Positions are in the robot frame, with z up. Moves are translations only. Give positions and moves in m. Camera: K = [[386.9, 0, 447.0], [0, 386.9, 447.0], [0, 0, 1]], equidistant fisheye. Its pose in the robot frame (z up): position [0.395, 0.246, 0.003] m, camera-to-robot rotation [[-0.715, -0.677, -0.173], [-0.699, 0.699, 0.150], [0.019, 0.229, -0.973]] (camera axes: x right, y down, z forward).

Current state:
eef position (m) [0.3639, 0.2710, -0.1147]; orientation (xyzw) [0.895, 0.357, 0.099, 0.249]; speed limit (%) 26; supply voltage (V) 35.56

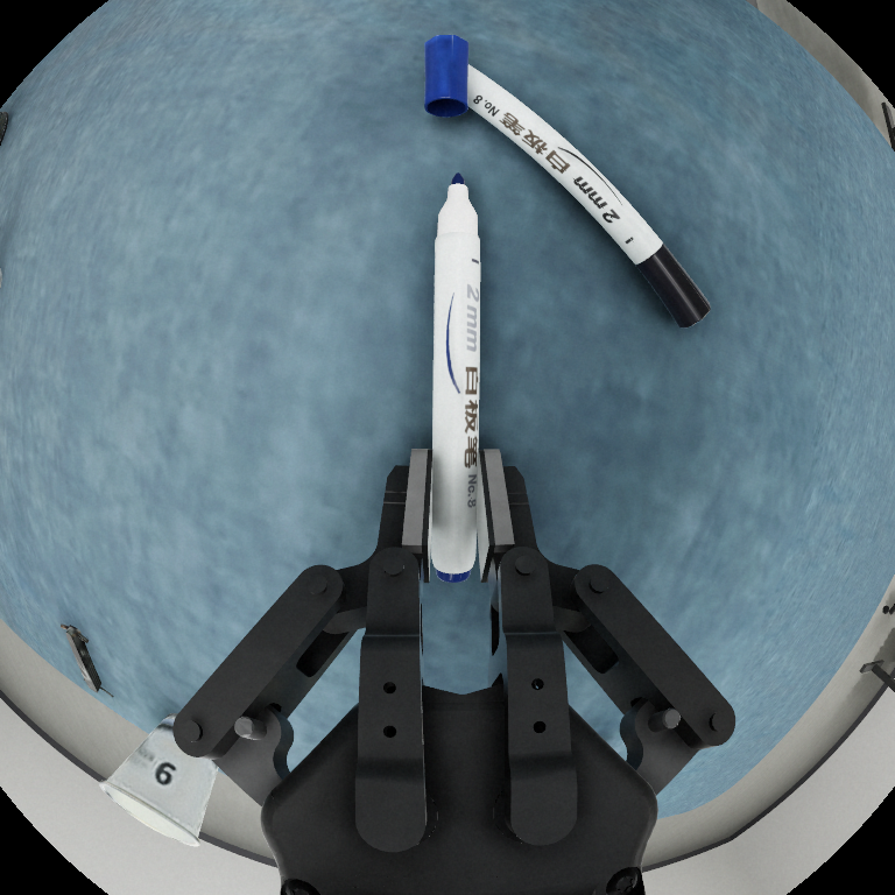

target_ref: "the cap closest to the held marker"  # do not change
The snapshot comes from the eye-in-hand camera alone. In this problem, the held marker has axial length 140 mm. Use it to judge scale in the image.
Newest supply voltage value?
35.56 V
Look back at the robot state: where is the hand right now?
[0.3639, 0.2710, -0.1147]
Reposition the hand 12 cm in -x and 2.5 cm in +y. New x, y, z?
[0.2439, 0.2960, -0.1147]
